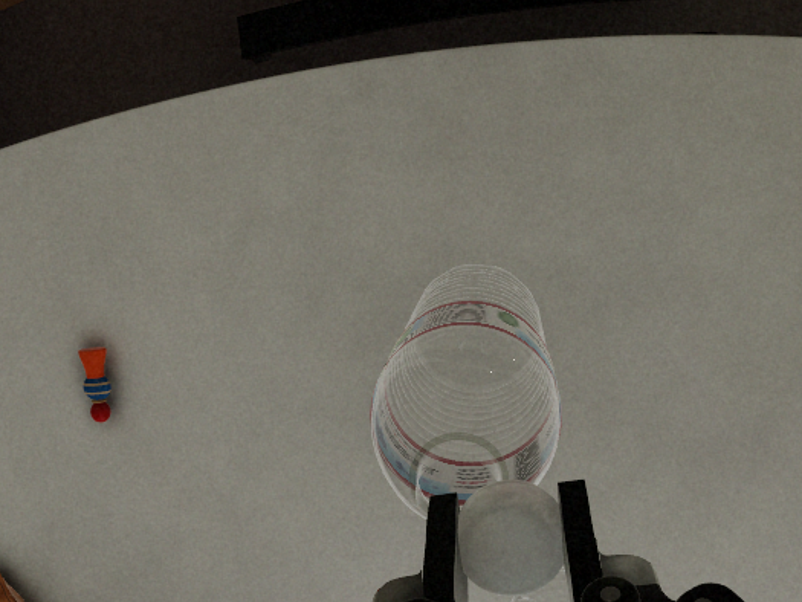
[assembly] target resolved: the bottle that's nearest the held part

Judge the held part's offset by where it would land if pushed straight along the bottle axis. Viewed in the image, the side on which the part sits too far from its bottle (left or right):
Right

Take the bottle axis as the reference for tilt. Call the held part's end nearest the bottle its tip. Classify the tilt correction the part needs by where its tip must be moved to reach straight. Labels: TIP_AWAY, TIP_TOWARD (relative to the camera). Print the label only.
TIP_TOWARD

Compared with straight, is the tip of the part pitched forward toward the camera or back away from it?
The tip is pitched back away from the camera.

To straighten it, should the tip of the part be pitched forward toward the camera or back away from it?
The tip should be pitched forward toward the camera.

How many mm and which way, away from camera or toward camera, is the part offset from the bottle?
5.9 mm away from the camera.

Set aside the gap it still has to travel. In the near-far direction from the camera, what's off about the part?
It's too far from the camera.
